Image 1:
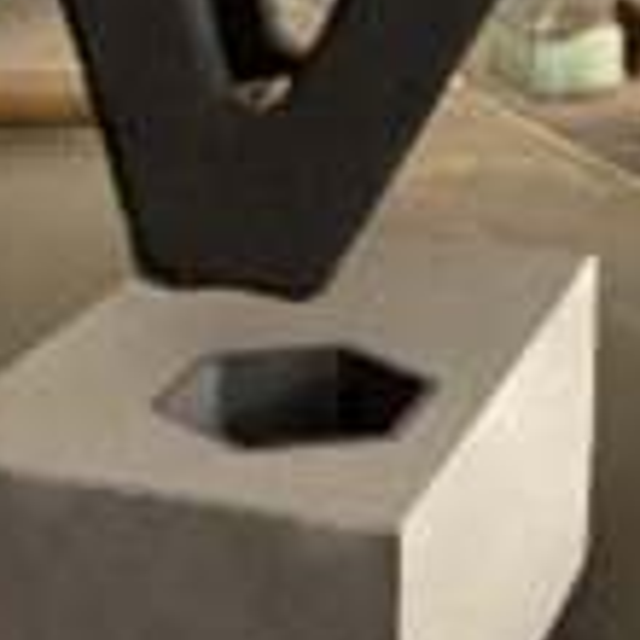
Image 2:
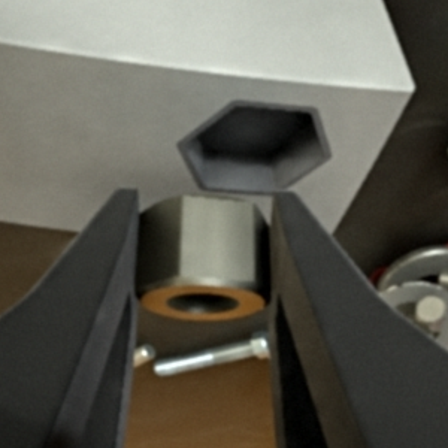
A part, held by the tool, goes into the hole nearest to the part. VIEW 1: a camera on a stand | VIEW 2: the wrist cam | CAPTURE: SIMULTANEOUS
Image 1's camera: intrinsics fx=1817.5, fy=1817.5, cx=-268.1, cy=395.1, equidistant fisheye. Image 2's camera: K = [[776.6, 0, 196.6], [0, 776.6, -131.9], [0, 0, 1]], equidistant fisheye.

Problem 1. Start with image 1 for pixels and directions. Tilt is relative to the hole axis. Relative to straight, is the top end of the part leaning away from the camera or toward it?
It leans 6 degrees away from the camera.

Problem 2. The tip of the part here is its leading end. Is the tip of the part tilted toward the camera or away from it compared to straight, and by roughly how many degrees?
Toward the camera, 6°

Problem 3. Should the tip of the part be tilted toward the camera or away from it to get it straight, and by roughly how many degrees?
Away from the camera, 6°

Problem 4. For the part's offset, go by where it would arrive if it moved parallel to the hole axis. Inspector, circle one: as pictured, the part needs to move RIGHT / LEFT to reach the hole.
Right

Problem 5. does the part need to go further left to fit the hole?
no

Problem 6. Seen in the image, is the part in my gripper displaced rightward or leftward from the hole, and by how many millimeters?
Leftward, 3.1 mm

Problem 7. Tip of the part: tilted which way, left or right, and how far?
11° to the right

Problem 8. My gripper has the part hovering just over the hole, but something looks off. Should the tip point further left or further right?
Further left.

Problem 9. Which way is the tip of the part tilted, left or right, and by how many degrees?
Right, 11 degrees

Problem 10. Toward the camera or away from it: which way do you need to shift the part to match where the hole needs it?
Toward

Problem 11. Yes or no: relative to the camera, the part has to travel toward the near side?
Yes
